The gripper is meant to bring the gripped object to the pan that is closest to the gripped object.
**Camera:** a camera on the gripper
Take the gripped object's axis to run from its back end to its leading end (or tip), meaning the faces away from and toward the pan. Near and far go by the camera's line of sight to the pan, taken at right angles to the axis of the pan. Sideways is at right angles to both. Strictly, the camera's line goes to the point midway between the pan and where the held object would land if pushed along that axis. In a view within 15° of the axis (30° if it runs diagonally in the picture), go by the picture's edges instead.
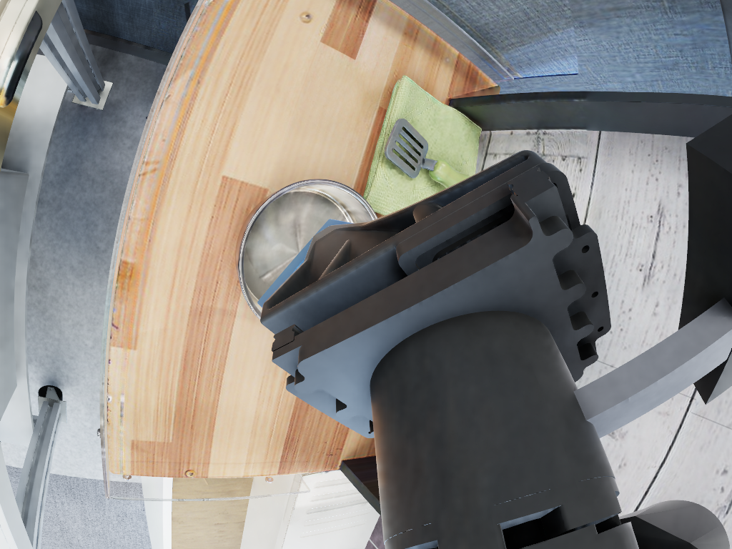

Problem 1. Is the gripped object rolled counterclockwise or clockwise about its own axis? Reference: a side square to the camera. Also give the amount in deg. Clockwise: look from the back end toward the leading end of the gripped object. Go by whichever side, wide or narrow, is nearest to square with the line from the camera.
clockwise, 15 degrees
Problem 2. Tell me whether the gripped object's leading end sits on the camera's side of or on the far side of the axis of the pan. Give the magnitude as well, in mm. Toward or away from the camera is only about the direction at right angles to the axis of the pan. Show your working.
Leading end at (310, 276), pan at (318, 261)
Gap along the axis ≈ 17.5 mm
Pushed straight in, it lands at (298, 269)
Its miss has a component of 14.9 px towards the camera
Scale that way ≈ 1.49 px/mm
Offset = 14.9 / 1.49 = 10.0 mm
So: camera's side, 10.0 mm
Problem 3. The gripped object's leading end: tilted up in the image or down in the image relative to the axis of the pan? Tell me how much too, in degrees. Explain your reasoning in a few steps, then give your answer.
Leading end at (310, 276)
10 mm back along its center line: (318, 280)
If it were straight, that would be at (318, 280)
The difference has a component of 0.2 px up in the image
At about 1.91 px/mm, that's 0.2 / 1.91 = 0.1 mm
Its back end leans asin(0.1 / 10) = 1° that way, so its leading end points down in the image
So: down, 1 degree
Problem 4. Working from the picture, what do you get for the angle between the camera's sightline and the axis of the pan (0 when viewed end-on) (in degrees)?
28 degrees
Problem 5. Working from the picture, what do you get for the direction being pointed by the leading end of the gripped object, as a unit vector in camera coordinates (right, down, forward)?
[-0.56, -0.22, 0.80]
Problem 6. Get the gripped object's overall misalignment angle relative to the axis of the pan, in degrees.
1 degree
